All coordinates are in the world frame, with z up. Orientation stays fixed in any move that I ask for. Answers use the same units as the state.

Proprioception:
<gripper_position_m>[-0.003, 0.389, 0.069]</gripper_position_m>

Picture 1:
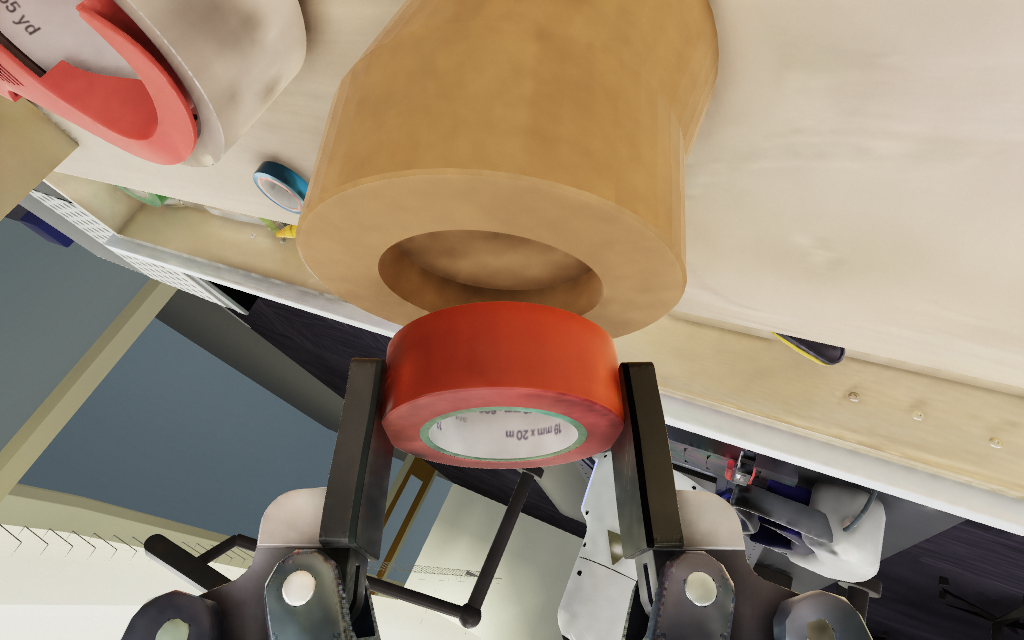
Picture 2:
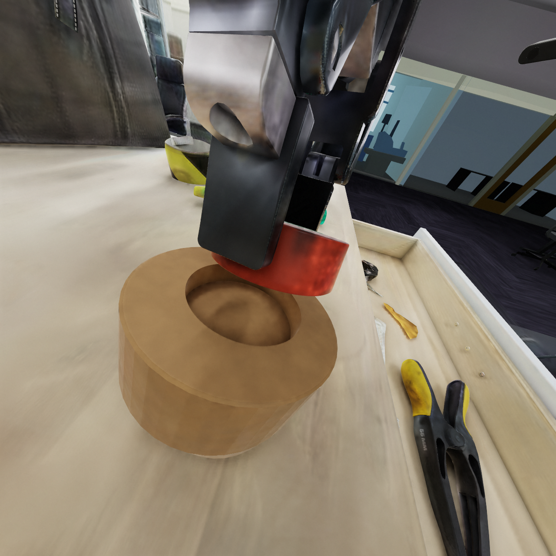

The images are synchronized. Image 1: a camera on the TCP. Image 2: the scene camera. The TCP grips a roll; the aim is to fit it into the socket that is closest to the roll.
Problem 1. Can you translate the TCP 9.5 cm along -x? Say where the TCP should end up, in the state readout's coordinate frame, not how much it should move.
[-0.098, 0.389, 0.069]
